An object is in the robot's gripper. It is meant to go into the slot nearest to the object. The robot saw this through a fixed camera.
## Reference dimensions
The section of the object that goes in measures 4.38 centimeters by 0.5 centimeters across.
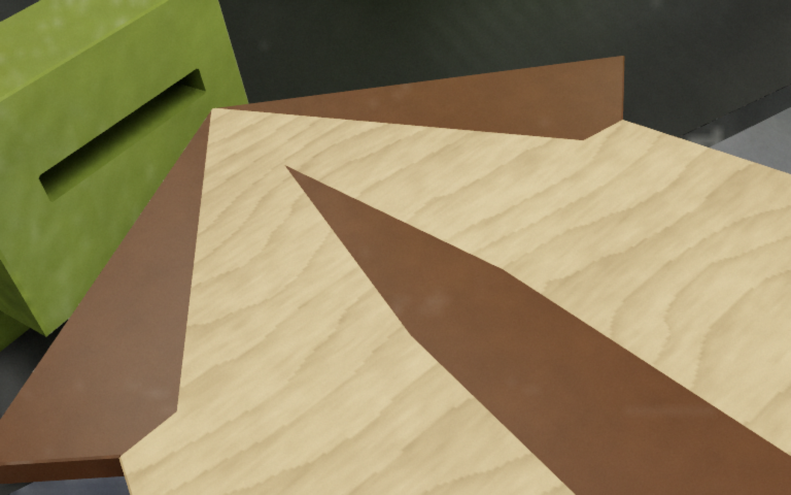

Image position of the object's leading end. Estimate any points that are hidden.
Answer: x=215, y=118

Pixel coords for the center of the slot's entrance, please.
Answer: x=128, y=131

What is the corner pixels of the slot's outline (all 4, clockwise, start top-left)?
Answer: x=37, y=176, x=198, y=67, x=206, y=92, x=51, y=203

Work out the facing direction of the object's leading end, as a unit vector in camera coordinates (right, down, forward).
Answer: [-0.63, -0.49, 0.60]

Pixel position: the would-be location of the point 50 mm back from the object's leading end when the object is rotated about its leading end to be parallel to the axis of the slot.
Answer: x=428, y=183

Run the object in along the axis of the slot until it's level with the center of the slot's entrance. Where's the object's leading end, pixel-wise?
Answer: x=121, y=89

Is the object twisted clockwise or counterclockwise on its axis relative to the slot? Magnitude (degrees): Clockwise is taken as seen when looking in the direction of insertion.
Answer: counterclockwise, 1 degree

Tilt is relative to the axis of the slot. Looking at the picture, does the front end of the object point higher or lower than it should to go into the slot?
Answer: higher

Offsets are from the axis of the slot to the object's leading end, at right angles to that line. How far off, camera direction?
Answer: 5.1 mm too close to the camera.

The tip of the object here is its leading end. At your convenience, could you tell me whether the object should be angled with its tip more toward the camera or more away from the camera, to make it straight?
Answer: Toward
